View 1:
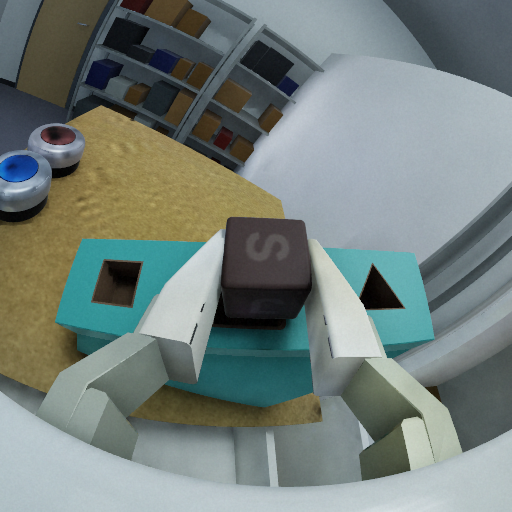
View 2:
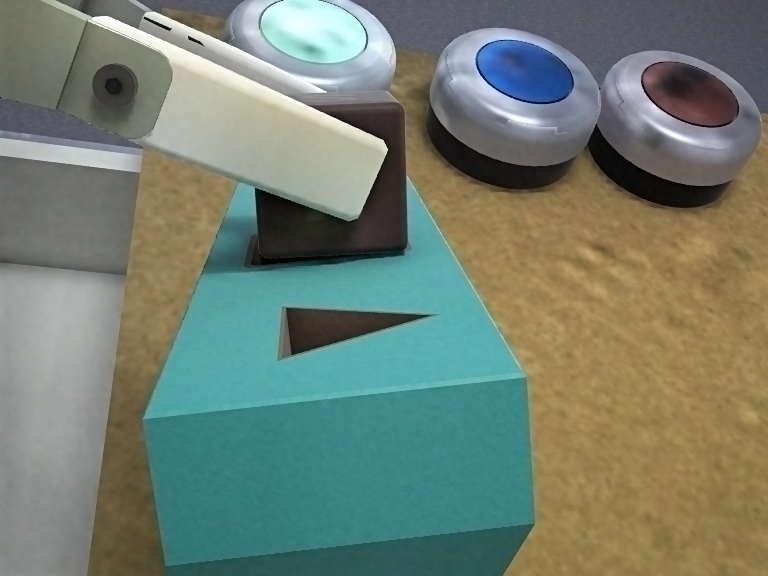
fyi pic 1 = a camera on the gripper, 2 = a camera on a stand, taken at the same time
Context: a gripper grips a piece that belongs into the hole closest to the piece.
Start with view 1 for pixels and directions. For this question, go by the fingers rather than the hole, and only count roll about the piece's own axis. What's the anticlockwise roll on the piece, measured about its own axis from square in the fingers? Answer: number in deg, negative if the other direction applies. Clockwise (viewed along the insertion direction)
5
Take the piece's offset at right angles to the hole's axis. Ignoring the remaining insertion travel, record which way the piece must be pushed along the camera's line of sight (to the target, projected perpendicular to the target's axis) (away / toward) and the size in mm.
Toward, 1.4 mm
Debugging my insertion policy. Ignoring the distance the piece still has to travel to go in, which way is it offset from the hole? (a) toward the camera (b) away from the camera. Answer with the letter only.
b
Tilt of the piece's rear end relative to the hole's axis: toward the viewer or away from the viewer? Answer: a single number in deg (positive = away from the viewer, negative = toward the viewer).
3
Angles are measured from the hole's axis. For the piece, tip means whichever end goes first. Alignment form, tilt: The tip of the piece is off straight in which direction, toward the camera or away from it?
The tip is off straight by 3° toward the camera.
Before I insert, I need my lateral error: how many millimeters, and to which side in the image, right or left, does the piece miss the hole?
6.8 mm, right
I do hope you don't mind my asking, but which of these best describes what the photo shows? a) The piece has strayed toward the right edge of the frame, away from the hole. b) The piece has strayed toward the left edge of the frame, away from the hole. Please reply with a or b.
a
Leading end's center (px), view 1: (261, 287)
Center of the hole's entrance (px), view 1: (246, 290)
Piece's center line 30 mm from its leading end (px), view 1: (267, 250)
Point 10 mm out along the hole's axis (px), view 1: (246, 281)
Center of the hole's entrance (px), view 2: (326, 241)
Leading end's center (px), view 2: (331, 241)
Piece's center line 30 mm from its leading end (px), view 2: (325, 106)
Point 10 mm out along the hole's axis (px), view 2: (322, 199)
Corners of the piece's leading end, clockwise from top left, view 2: (263, 229), (394, 223), (408, 253), (259, 261)
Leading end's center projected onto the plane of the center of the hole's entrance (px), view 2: (332, 247)
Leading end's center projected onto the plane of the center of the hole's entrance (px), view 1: (261, 289)
